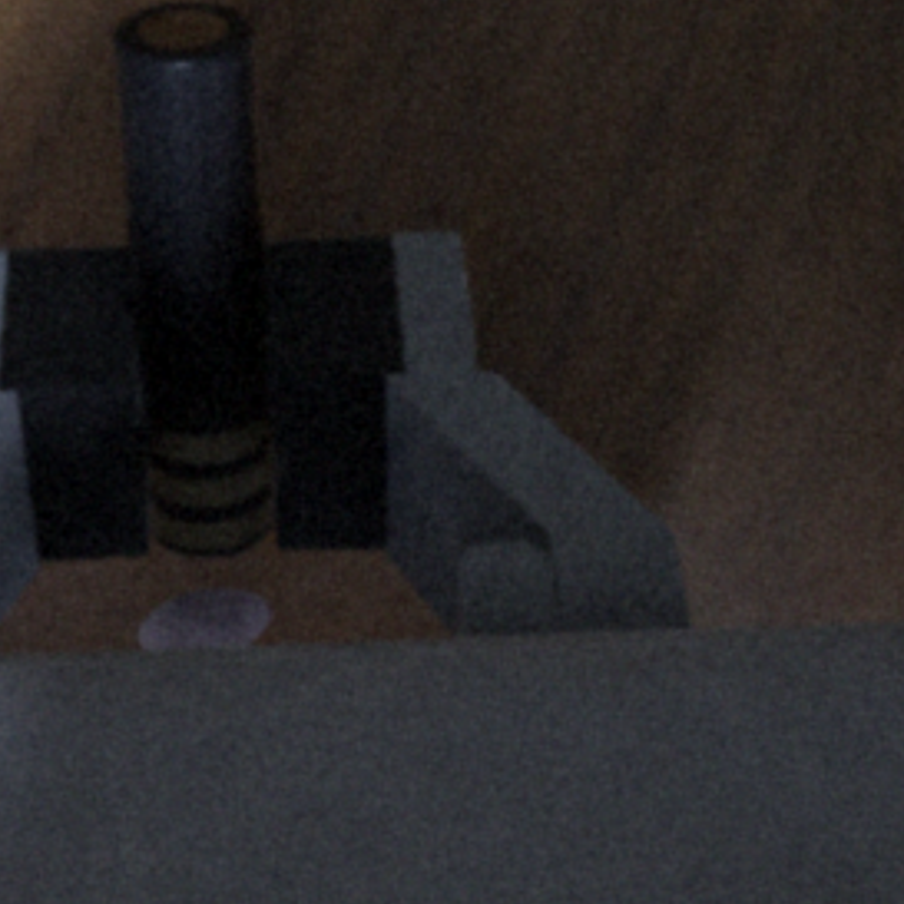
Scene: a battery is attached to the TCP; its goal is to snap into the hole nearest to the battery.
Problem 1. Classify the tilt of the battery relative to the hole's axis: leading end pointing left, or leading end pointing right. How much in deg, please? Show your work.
Leading end at (212, 531)
30 mm back along its center line: (193, 205)
If it were straight, that would be at (140, 188)
The difference has a component of 47.4 px right
At about 13.36 px/mm, that's 47.4 / 13.36 = 3.5 mm
Its back end leans asin(3.5 / 30) = 7° that way, so its leading end points left
=> Left, 7°
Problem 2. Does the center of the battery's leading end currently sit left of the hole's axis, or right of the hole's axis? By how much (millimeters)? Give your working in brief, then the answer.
Leading end at (212, 531), hole at (204, 624)
Gap along the axis ≈ 8.6 mm
Pushed straight in, it lands at (231, 623)
Its miss has a component of 26.6 px right
Scale that way ≈ 12.29 px/mm
Offset = 26.6 / 12.29 = 2.2 mm
=> Right, 2.2 mm
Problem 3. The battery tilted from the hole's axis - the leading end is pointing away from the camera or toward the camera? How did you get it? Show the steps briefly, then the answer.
If it were straight, the battery would be seen about 61° from end-on
It's seen about 53° from end-on
Its back end leans 61 - 53 = 8° toward the camera, so its leading end points away from the camera
=> Away
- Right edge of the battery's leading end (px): (275, 524)
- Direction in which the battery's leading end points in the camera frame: [0.04, 0.87, 0.50]
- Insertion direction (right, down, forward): [0.18, 0.91, 0.37]
